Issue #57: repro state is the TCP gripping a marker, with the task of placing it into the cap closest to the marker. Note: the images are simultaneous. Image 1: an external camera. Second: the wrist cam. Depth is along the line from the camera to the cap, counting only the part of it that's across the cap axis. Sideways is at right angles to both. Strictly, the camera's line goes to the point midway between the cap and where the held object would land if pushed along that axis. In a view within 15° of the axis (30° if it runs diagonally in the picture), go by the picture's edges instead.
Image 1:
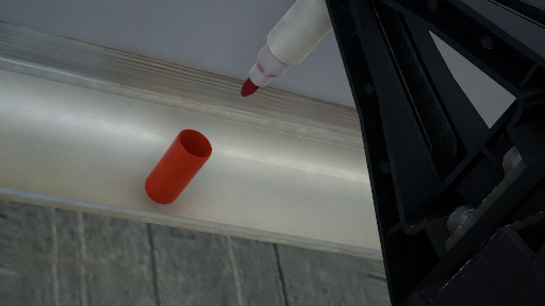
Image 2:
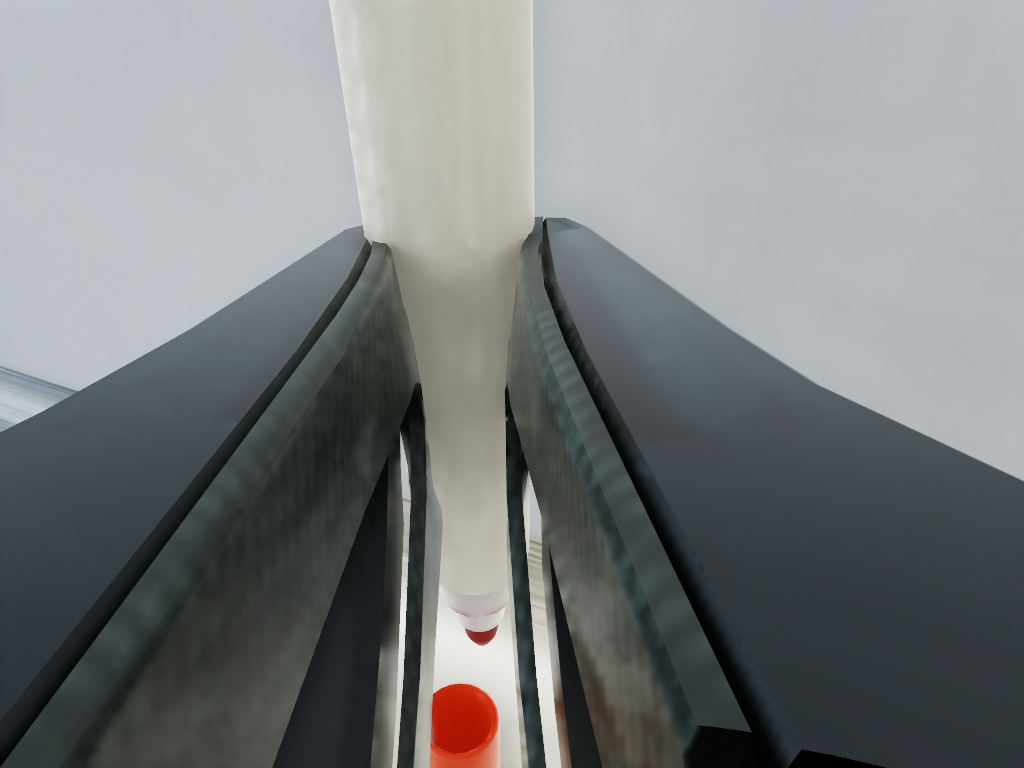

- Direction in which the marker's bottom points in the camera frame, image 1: [-0.53, 0.55, 0.64]
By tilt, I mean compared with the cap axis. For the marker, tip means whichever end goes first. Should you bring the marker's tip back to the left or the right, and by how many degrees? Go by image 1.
The right, 3°
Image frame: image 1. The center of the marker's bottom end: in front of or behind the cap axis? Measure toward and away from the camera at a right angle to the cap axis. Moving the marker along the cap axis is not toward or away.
Behind
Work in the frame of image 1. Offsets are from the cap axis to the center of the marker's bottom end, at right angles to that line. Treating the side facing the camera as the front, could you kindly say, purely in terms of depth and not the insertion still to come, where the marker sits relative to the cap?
Behind it
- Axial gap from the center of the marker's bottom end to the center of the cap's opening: 20.7 mm
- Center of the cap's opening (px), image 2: [458, 719]
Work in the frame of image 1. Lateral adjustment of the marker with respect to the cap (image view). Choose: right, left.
Left
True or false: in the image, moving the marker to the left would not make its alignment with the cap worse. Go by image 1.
True
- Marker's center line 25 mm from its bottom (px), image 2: [473, 521]
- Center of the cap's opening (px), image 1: [195, 143]
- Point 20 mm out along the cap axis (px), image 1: [231, 97]
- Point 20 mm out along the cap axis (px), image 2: [450, 642]
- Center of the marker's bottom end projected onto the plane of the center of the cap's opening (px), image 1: [205, 142]
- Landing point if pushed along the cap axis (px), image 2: [487, 719]
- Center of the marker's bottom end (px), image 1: [242, 95]
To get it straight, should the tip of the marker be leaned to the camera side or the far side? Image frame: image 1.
Lean it 2° to the camera side.
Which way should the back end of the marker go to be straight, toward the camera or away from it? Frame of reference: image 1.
Away from the camera, by 2°.
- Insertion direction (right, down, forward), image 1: [-0.51, 0.59, 0.62]
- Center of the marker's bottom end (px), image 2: [482, 639]
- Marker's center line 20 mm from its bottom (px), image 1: [283, 49]
